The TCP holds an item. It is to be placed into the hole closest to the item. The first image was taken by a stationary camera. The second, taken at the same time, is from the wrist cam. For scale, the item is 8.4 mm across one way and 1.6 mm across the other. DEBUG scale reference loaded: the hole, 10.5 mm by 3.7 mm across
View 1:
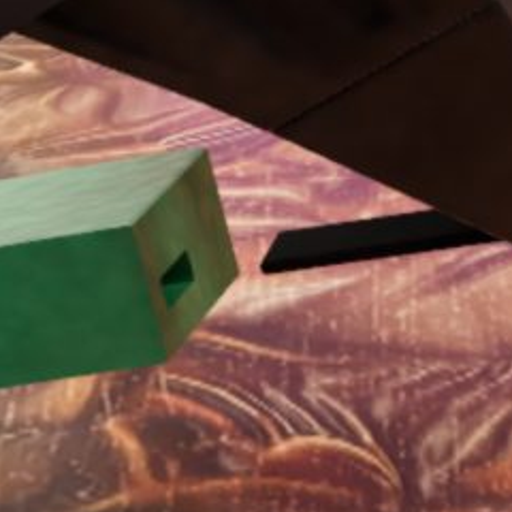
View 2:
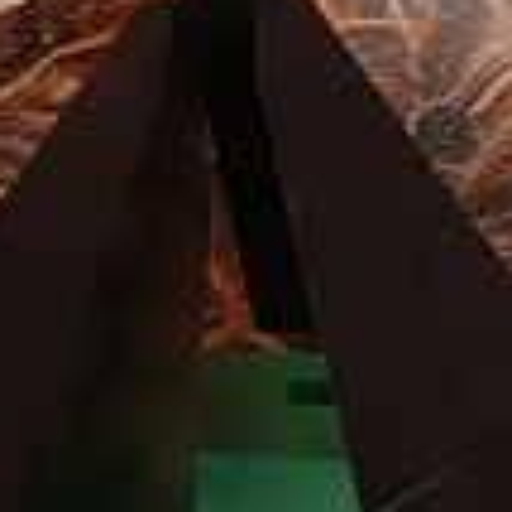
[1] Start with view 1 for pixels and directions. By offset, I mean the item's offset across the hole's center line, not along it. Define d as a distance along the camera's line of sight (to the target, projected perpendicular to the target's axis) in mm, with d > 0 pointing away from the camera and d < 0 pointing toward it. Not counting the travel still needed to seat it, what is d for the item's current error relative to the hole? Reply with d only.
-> 2.3
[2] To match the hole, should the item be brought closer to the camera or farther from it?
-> Closer
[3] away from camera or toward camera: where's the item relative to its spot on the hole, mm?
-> away from camera, 2.3 mm
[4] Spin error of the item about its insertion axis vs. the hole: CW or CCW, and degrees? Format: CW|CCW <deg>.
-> CCW 7
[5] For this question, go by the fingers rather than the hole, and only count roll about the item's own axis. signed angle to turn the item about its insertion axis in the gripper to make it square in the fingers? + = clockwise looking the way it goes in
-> -7°
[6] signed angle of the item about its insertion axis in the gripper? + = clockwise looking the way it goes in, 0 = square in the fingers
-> +7°
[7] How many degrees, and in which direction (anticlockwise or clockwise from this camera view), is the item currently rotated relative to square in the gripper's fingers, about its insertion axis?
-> 7°, clockwise
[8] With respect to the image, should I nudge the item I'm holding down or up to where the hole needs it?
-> down
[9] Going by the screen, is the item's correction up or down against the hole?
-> The correction is down on the screen.
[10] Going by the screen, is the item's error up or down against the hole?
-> The error is up on the screen.
